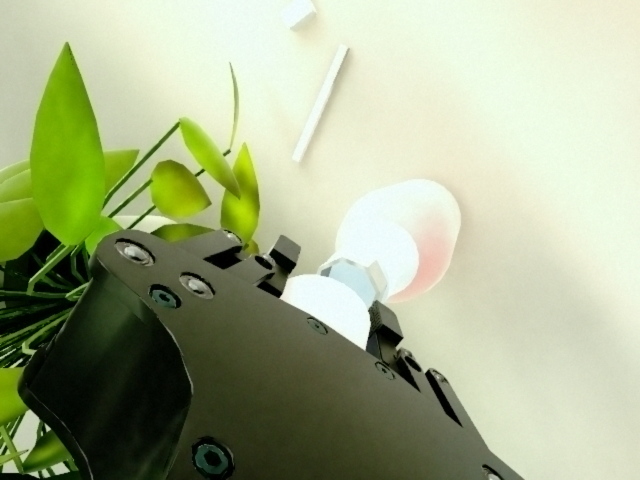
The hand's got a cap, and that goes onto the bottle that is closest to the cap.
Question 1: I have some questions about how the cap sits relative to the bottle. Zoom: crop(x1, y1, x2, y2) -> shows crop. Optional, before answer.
crop(240, 200, 430, 390)
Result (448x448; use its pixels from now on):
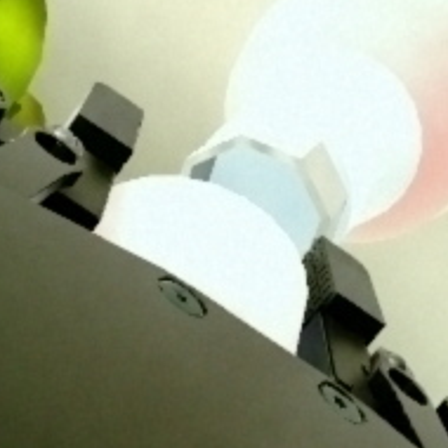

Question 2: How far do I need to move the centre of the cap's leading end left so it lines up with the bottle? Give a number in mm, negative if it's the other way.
0

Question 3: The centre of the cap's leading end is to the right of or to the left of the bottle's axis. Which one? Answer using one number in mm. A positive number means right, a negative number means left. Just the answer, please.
0

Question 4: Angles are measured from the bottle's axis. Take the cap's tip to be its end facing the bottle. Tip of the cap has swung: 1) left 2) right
1

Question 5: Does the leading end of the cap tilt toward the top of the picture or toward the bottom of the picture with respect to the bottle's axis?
Up

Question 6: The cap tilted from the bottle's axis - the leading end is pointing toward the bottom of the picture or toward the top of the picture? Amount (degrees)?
20° up

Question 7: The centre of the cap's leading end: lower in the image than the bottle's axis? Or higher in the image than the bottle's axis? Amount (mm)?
0 mm

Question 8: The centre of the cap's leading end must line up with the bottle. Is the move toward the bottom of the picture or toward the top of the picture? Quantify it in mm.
0 mm
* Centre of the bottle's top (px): (246, 217)
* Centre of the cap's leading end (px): (185, 276)
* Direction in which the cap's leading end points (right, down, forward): [0.24, -0.51, 0.83]
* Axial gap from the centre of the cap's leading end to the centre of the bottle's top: 25 mm
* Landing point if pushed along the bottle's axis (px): (246, 217)
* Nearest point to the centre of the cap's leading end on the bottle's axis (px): (186, 277)
